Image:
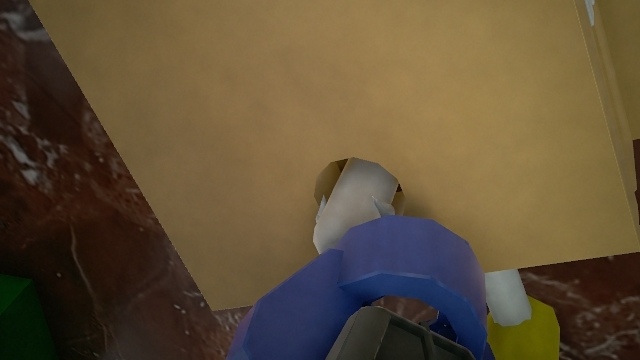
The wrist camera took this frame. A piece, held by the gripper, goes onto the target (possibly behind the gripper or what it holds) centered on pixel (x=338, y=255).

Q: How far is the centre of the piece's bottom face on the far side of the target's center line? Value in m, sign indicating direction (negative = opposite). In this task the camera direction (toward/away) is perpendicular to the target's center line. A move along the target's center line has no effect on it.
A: -0.003
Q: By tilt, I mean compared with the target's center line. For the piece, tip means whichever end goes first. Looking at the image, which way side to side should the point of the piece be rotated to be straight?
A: Right
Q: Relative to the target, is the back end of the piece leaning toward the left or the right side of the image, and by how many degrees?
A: Toward the right side, 7 degrees
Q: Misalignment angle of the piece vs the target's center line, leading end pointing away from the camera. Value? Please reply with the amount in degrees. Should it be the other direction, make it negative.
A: 4
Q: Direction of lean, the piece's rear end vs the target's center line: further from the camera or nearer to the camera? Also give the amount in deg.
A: 4° nearer
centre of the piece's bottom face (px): (403, 278)
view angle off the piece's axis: 39°
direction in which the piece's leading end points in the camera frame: [0.15, -0.52, 0.84]
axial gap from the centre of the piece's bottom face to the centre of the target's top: 0.003 m
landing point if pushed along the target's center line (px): (407, 265)
